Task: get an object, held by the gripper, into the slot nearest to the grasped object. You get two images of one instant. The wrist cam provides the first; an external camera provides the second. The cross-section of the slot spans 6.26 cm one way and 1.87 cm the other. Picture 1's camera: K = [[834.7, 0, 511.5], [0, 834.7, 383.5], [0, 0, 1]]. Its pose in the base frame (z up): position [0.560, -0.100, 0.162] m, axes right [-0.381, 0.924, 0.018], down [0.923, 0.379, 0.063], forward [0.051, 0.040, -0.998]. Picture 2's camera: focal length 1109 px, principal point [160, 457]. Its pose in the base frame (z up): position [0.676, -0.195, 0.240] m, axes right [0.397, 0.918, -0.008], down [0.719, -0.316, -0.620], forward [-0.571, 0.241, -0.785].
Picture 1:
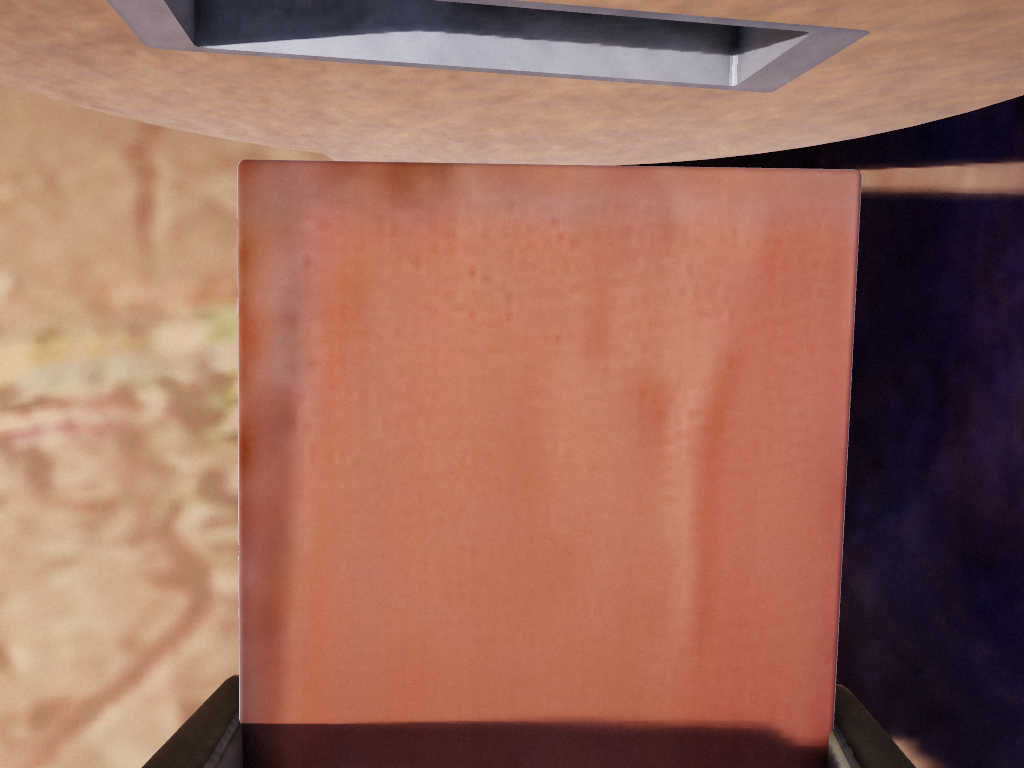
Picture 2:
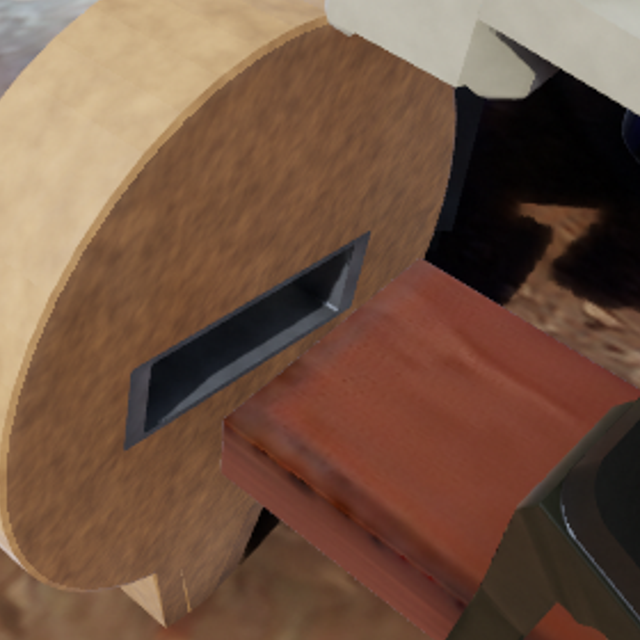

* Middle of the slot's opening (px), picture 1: [488, 40]
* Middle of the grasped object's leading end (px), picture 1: [545, 178]
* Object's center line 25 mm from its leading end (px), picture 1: [540, 406]
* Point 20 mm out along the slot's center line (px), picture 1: [484, 233]
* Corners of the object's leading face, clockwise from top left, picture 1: [235, 157], [865, 167], [804, 195], [287, 186]
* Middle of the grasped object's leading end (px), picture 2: [322, 362]
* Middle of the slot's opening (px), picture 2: [253, 335]
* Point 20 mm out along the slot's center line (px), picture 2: [326, 385]
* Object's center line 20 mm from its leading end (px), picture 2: [398, 414]
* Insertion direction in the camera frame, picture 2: [-0.70, -0.56, 0.45]
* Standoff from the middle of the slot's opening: 13.6 mm
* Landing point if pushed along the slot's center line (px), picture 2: [273, 329]
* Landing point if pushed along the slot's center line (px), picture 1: [549, 51]
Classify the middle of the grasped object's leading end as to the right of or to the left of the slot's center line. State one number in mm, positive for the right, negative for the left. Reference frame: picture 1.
6.5
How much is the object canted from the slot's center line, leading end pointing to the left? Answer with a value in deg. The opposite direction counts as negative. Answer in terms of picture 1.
0
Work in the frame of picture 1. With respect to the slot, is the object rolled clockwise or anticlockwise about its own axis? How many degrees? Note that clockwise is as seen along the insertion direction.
Anticlockwise, 10°
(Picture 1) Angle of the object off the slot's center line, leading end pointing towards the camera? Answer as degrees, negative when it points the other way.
1
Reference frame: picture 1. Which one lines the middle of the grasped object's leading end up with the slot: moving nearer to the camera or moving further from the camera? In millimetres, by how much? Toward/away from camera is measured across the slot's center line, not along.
Nearer, 3.0 mm
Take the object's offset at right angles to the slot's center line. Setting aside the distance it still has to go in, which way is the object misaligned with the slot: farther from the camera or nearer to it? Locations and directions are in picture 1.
Farther
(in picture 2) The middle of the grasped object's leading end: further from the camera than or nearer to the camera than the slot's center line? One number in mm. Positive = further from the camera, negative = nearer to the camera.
6.2
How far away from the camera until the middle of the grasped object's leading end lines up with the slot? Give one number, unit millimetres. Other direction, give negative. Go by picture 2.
-6.2
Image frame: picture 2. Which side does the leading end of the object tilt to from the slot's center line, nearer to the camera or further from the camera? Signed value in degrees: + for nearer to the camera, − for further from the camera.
1
